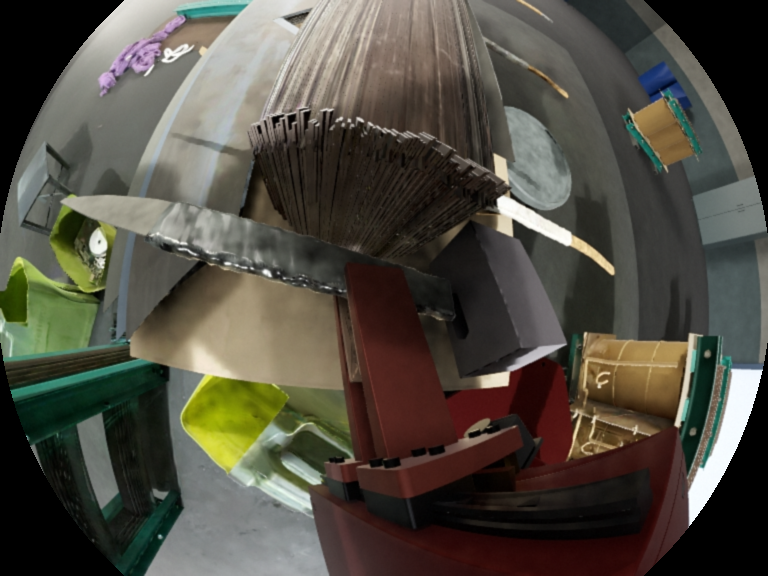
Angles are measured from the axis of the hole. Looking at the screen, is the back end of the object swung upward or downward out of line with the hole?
upward
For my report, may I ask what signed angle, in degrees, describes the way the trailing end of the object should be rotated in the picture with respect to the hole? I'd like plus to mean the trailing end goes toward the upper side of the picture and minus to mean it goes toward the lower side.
-8°
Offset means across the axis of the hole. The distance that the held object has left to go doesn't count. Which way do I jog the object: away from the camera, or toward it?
toward
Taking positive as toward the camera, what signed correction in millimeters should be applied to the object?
+1.1 mm
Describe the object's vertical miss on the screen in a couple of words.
Too far up
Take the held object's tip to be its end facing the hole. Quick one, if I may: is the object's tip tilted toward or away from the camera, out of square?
Toward
